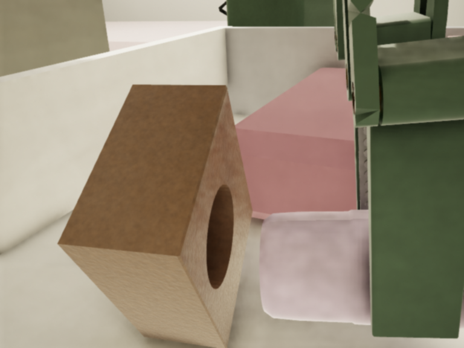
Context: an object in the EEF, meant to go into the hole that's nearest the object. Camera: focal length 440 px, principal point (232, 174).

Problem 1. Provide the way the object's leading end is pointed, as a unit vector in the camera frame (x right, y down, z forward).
[-0.98, 0.03, 0.20]
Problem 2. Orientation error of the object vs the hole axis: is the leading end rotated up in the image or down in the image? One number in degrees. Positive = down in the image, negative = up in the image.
5
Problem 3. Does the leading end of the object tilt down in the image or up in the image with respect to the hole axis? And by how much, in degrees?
5° down
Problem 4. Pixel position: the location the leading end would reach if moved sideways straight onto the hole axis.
(268, 240)
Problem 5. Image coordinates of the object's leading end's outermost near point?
(258, 265)
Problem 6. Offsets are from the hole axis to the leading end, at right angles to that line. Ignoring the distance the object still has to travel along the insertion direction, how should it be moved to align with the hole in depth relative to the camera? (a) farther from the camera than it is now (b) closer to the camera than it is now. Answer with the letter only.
a
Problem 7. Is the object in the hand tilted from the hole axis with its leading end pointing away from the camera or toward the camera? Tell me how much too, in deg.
1° toward
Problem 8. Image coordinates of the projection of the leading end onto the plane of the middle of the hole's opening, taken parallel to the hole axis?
(217, 259)
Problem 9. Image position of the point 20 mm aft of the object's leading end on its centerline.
(322, 265)
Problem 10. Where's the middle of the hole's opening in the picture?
(221, 235)
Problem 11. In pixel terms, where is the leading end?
(265, 264)
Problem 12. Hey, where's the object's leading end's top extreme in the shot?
(265, 216)
